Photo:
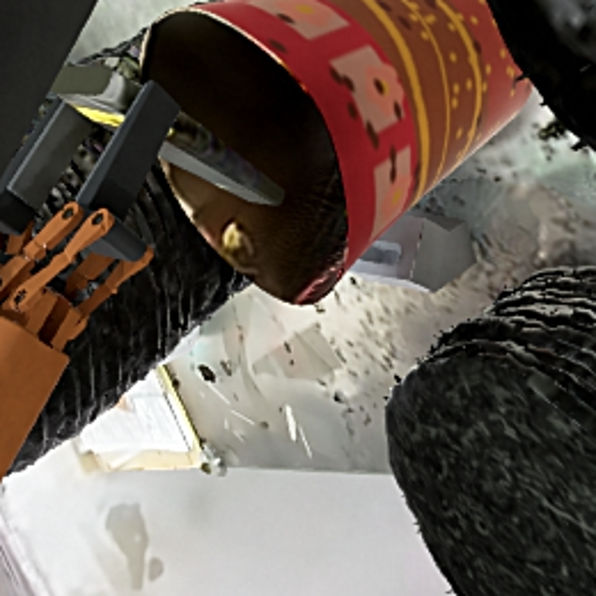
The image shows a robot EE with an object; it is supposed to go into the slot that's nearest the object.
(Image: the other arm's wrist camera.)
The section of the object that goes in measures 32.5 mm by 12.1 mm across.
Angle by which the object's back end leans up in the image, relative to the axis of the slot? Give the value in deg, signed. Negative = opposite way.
4
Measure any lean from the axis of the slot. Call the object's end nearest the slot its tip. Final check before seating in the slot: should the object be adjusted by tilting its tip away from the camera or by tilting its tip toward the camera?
It should be adjusted by tilting its tip 4° toward the camera.
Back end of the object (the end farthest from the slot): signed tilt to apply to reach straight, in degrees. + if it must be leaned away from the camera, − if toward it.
4°
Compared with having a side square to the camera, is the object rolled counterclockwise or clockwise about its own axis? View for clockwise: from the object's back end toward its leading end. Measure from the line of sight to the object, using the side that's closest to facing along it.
counterclockwise
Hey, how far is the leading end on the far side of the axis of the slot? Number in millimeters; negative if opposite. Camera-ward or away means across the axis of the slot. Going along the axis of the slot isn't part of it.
-12.6
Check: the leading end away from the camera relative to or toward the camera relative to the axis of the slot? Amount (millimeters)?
toward, 12.6 mm
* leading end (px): (265, 194)
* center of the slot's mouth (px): (378, 251)
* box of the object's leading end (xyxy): [245, 184, 284, 205]
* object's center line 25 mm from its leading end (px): (239, 179)
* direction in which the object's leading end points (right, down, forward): [0.50, 0.44, 0.75]
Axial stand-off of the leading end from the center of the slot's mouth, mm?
Can't tell exactly from this far: about 116 to 184 mm. A closer look would settle it.
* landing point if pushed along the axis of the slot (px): (392, 257)
